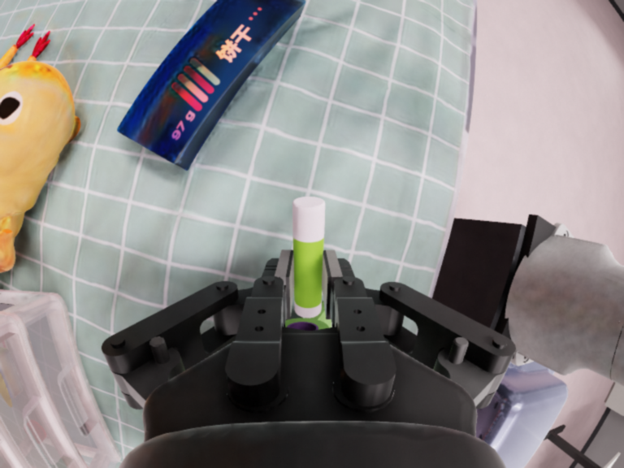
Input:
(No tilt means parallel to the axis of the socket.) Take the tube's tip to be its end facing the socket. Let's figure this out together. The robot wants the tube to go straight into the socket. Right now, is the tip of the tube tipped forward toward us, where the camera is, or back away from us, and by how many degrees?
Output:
Back away from us, 20 degrees.
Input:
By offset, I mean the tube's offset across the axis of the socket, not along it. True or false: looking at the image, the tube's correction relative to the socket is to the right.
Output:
False
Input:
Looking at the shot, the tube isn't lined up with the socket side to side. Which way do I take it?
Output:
Left
